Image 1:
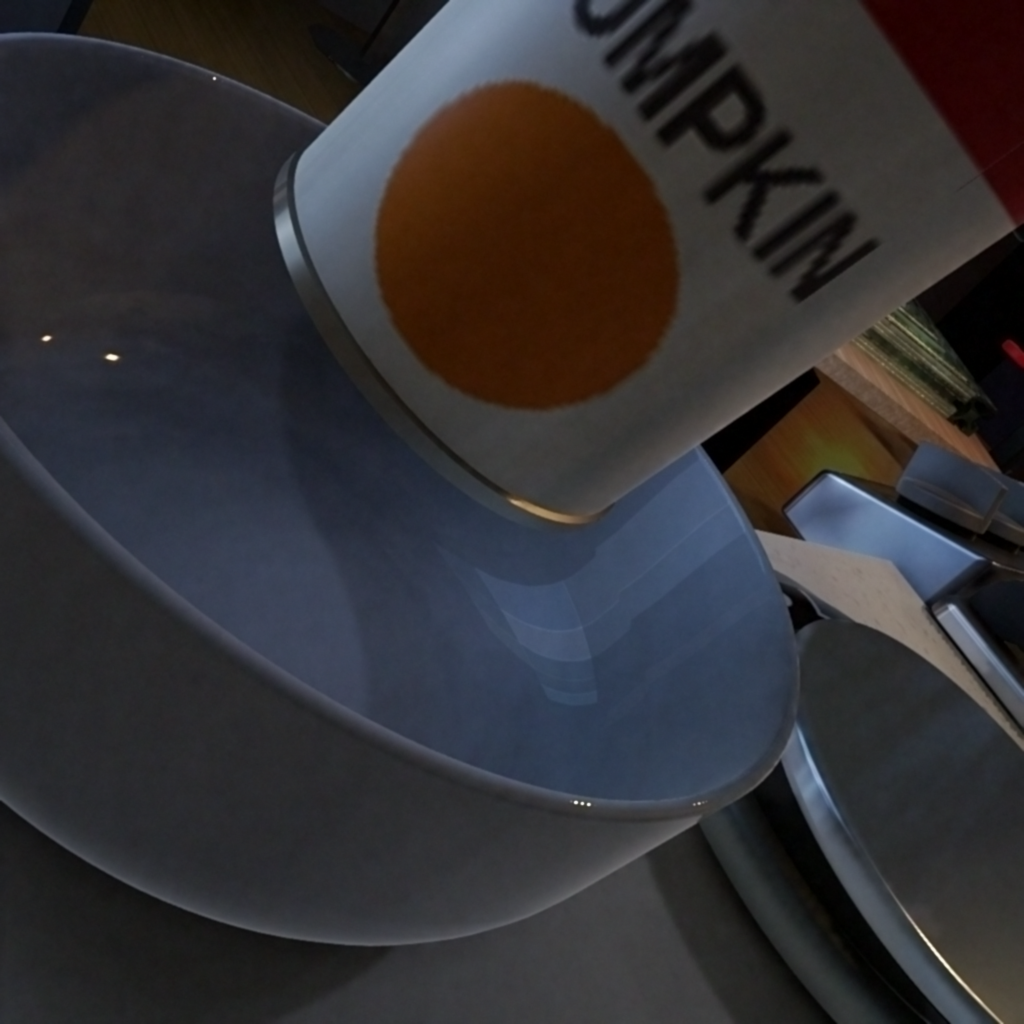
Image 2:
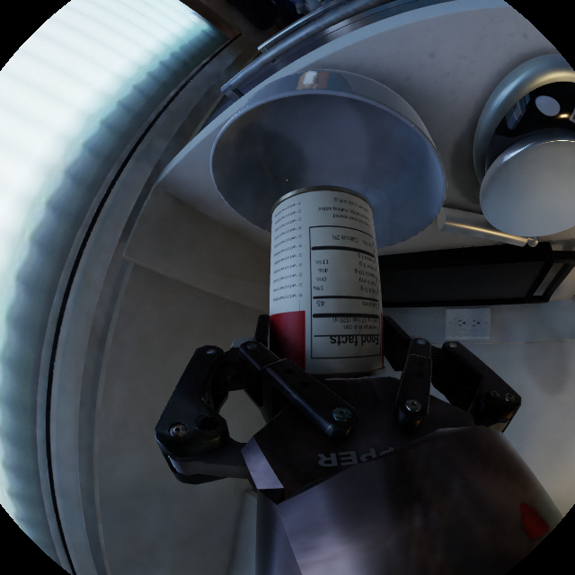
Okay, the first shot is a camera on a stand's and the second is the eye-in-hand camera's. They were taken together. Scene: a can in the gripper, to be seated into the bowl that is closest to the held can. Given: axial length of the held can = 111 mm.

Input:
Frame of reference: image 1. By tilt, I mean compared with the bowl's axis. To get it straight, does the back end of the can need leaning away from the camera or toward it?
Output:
Away from the camera
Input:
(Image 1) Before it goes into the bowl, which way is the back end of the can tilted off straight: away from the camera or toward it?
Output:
The back end is tilted 2° toward the camera.
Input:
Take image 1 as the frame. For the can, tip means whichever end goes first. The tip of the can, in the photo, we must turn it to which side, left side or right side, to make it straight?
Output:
right
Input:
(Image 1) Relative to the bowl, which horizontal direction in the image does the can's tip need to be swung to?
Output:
Right
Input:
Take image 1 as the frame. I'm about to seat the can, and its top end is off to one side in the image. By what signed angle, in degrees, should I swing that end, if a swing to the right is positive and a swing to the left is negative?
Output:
-10°
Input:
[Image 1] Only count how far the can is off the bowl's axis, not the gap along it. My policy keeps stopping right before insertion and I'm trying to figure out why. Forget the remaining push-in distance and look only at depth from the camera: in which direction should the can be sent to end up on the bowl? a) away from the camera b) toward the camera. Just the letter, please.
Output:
a
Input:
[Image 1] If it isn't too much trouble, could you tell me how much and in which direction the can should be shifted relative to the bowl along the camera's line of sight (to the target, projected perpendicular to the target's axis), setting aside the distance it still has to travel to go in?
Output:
7.4 mm away from the camera
